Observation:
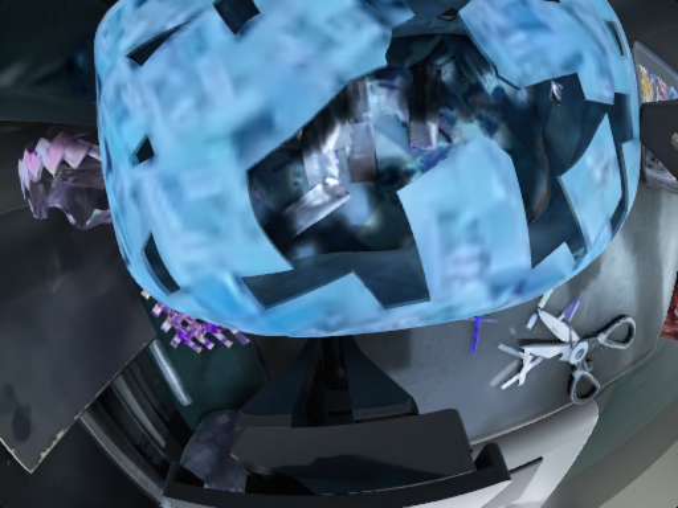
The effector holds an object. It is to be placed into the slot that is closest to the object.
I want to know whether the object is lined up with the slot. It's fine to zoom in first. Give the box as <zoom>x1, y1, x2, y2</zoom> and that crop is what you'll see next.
<zoom>270, 320, 410, 460</zoom>
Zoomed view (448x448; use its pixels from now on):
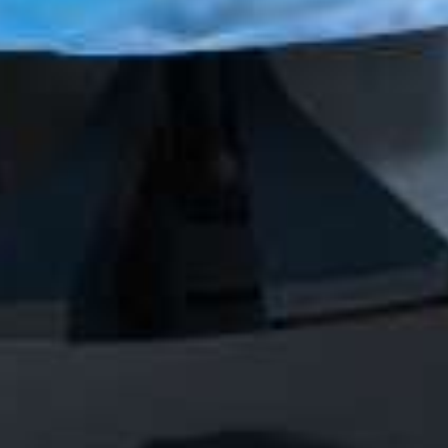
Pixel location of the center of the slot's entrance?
(231, 297)
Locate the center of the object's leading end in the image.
(220, 224)
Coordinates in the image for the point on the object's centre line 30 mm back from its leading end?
(201, 65)
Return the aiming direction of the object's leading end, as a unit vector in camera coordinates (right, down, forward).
[0.11, 0.99, -0.07]
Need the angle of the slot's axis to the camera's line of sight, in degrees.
43°
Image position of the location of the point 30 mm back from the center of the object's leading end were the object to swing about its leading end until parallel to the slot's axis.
(197, 90)
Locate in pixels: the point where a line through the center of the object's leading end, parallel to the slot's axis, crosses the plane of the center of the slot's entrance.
(226, 257)
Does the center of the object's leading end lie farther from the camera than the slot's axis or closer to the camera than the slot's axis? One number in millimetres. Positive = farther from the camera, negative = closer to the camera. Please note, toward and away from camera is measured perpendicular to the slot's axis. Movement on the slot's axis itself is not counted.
10.3
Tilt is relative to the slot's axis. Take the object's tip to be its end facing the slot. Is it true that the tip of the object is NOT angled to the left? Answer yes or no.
no
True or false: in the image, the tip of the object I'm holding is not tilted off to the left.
False
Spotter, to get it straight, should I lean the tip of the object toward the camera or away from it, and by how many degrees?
Away from the camera, 20°
